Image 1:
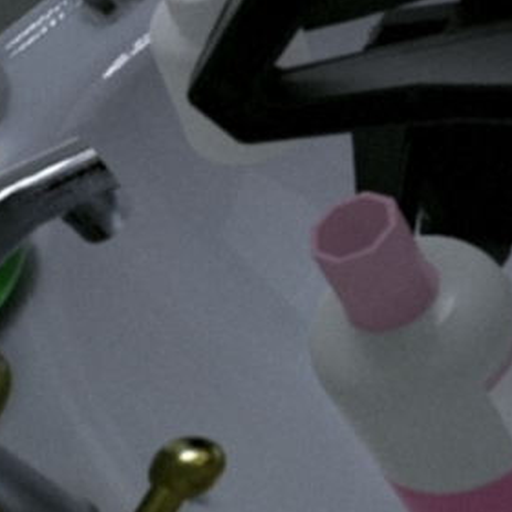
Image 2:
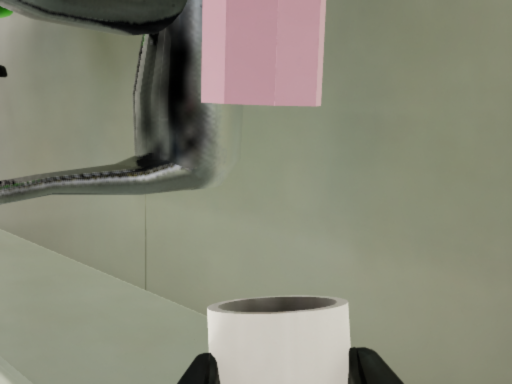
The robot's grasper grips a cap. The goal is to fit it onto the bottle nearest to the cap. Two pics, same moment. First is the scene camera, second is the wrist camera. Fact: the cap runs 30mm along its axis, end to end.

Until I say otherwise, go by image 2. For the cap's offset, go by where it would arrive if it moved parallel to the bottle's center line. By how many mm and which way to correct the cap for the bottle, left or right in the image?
3.4 mm left
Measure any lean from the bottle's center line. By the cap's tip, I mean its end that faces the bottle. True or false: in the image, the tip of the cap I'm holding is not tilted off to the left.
False
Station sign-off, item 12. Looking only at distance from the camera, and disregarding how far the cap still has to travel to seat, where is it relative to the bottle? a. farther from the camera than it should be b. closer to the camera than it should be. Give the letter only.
a
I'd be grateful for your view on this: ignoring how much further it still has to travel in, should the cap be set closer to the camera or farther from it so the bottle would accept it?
closer
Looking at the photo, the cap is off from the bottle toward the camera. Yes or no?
No
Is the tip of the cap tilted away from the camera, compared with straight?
Yes
